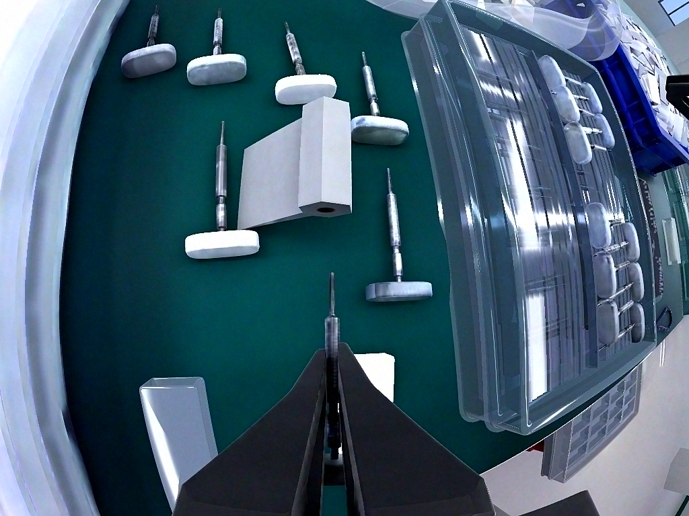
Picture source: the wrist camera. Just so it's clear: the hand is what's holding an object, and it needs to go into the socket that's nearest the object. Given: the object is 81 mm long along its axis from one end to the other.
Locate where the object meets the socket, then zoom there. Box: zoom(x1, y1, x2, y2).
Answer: zoom(210, 160, 420, 370)
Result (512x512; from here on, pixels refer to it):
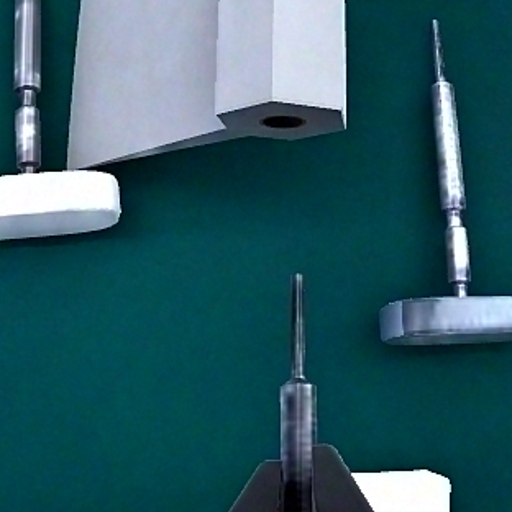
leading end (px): x=297, y=274
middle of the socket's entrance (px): x=282, y=122
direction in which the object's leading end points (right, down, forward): [-0.02, -0.92, 0.39]
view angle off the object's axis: 69.8 deg
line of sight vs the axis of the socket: 73.5 deg
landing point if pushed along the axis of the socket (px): x=297, y=127

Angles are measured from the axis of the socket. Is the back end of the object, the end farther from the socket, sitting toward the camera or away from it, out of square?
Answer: Toward the camera

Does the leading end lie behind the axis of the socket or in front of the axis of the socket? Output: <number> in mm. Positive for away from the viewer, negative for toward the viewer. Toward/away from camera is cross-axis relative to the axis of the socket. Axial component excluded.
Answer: 2.8

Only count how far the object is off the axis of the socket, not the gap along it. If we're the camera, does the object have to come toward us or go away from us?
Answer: toward us
